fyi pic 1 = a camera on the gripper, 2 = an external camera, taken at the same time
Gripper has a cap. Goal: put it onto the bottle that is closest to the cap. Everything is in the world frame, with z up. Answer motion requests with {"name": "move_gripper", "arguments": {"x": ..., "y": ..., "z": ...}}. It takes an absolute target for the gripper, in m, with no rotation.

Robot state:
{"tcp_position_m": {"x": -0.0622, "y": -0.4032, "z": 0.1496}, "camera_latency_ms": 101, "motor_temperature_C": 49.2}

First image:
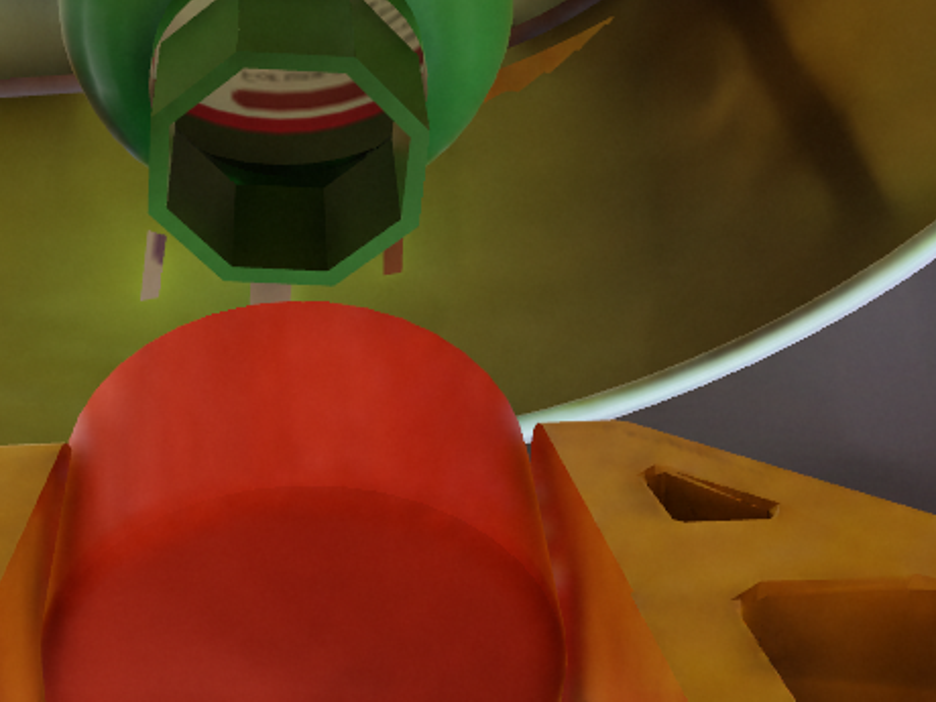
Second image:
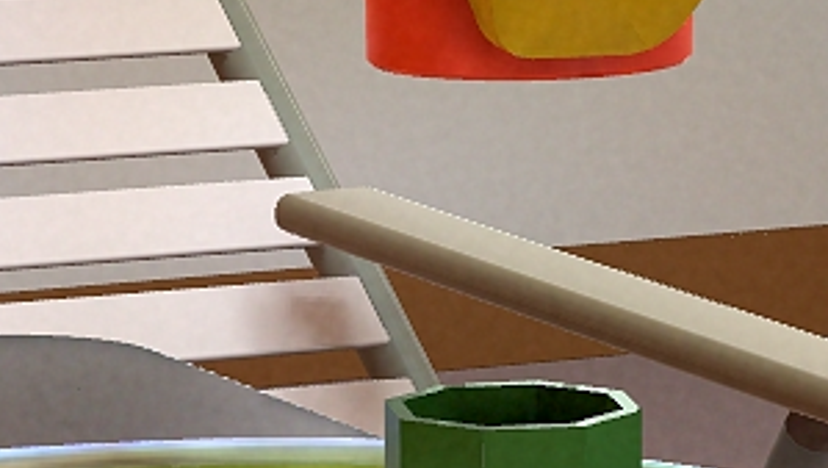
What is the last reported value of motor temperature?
49.2 C
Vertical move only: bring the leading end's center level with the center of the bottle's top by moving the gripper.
{"name": "move_gripper", "arguments": {"x": -0.0622, "y": -0.4032, "z": 0.1204}}
